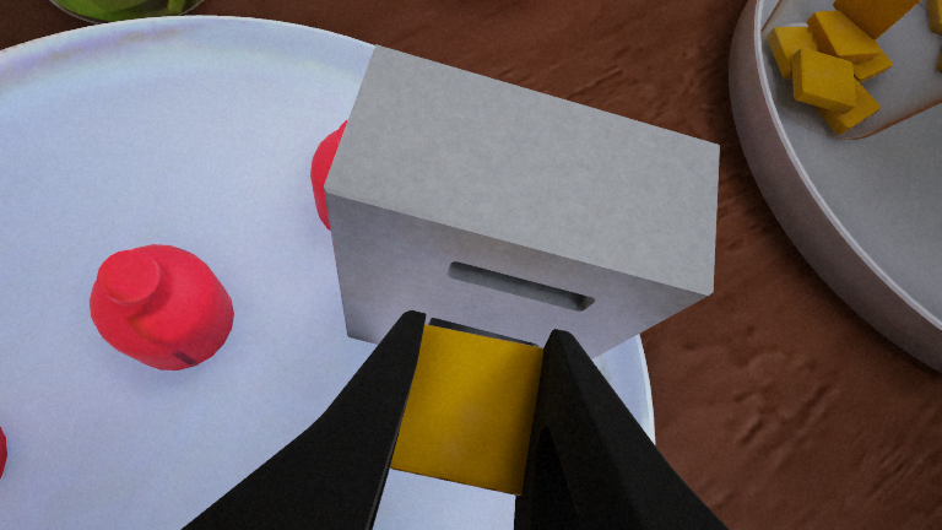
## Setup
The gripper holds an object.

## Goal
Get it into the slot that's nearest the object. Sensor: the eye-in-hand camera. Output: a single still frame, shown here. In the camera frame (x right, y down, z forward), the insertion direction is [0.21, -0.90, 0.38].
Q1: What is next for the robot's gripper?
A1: Swing the object's rear end 4 degrees to the near side, pivoting on its leading end. Roll it 7 degrees clockwise, as seen from its rear end. Shift the object 4.5 mm right. Then guide it straight in.
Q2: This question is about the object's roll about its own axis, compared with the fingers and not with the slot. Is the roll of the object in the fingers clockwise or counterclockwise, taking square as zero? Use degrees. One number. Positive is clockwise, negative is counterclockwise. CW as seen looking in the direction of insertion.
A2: -7
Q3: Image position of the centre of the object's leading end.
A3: (482, 337)
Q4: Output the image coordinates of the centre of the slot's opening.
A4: (519, 287)
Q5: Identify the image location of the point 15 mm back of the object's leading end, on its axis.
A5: (464, 430)
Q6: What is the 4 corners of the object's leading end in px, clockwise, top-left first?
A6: (415, 320), (552, 348), (547, 354), (417, 327)
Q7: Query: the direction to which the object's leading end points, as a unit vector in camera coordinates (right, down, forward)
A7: [0.19, -0.93, 0.32]
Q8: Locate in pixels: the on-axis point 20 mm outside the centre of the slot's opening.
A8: (497, 402)
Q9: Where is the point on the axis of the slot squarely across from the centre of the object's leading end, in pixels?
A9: (509, 343)
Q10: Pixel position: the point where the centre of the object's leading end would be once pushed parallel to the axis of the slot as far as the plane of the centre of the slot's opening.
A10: (494, 282)
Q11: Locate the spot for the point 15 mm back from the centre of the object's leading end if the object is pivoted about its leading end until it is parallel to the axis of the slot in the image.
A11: (463, 429)
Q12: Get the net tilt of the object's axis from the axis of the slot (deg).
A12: 4
